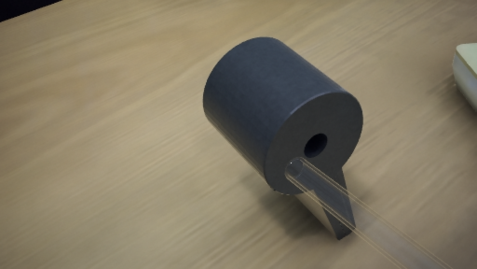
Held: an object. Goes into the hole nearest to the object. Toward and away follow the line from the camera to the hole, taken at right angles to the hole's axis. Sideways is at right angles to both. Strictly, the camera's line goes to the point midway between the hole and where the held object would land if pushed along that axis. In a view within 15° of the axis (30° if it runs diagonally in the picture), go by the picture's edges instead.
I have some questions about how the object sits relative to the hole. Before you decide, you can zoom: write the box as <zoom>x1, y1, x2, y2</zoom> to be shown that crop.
<zoom>250, 80, 400, 230</zoom>
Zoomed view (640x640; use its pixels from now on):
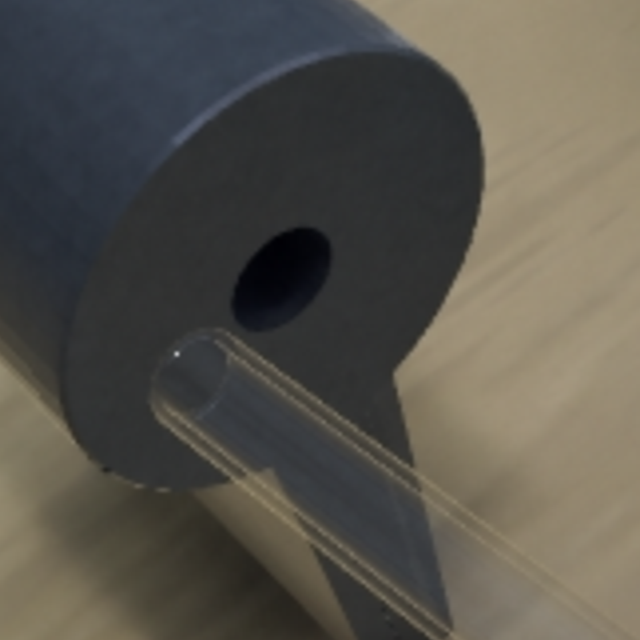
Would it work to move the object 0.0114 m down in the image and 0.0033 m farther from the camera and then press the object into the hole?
Not yet. That move goes the wrong way. Tilt the object's rear end 5 degrees down in the image and 3 degrees farther from the camera, pivoting on its leading end. Move the object 0.0114 m up in the image and 0.0033 m farther from the camera. Then push it straight in.
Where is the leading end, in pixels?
[191, 375]
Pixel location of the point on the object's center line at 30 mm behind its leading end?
[426, 556]
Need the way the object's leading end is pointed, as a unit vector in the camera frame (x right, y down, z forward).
[-0.55, -0.43, 0.72]
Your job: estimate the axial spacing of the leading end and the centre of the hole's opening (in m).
0.0024 m
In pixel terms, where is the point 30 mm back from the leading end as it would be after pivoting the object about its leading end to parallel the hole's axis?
[412, 591]
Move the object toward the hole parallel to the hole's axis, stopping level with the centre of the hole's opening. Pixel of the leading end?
[176, 359]
